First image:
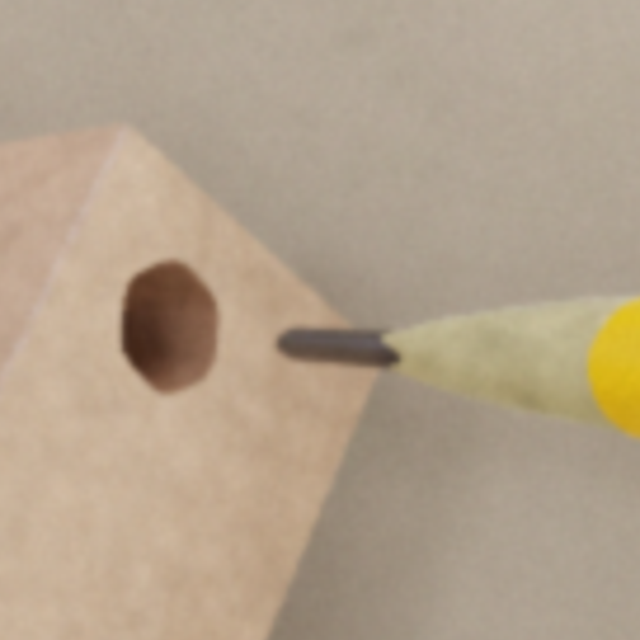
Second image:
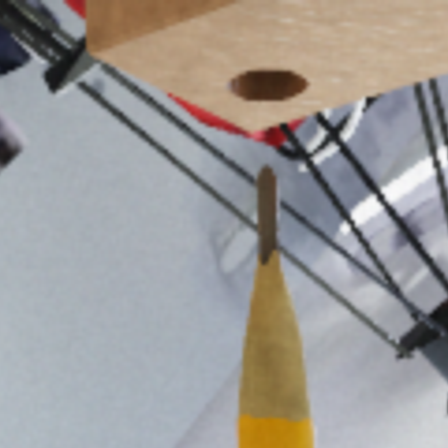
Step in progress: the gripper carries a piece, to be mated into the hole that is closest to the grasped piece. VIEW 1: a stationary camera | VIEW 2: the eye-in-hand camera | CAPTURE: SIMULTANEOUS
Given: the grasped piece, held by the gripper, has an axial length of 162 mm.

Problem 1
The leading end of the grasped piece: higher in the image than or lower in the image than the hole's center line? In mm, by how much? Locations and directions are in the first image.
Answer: lower, 1.5 mm
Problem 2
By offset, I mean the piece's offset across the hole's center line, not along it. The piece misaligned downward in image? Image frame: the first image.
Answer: Yes
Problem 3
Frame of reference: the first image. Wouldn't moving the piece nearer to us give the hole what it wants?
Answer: Yes
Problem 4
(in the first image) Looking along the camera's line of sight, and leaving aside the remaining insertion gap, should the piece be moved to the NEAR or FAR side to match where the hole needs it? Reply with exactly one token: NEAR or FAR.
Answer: NEAR
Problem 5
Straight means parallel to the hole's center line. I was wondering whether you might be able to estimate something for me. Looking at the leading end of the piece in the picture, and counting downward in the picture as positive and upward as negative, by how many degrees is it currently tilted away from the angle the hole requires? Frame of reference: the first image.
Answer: -6°
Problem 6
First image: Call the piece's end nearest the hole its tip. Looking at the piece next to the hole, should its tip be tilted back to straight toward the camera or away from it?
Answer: Its tip should be tilted back away from the camera.
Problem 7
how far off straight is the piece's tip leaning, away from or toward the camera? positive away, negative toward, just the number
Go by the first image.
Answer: -2°
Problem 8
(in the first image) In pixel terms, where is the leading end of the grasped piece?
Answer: x=280, y=343
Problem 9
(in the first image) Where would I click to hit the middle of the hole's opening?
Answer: x=170, y=326
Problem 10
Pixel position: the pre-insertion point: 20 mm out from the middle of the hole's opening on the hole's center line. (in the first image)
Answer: x=409, y=306
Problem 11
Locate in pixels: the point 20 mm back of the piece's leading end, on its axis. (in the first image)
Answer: x=548, y=360
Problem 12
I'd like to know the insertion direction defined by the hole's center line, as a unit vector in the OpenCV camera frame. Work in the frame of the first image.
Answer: [-0.65, 0.12, 0.75]
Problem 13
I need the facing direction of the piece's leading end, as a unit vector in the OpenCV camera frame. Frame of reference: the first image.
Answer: [-0.68, 0.02, 0.73]
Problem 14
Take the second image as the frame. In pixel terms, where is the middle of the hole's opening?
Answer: x=267, y=85
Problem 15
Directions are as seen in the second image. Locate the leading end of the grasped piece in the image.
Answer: x=266, y=166
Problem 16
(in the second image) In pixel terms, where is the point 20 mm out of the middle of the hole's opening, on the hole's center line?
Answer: x=274, y=289
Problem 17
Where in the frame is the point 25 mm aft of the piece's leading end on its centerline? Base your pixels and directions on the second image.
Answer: x=274, y=416
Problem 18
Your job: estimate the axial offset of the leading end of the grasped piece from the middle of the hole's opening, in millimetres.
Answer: 8.5 mm
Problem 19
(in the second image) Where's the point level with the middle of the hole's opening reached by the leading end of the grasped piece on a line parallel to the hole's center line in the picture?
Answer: x=263, y=78
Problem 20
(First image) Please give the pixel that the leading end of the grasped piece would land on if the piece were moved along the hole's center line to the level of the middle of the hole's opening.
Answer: x=183, y=350
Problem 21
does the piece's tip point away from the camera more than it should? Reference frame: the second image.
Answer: yes
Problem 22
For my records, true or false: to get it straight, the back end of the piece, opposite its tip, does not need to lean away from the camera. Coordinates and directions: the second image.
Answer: False
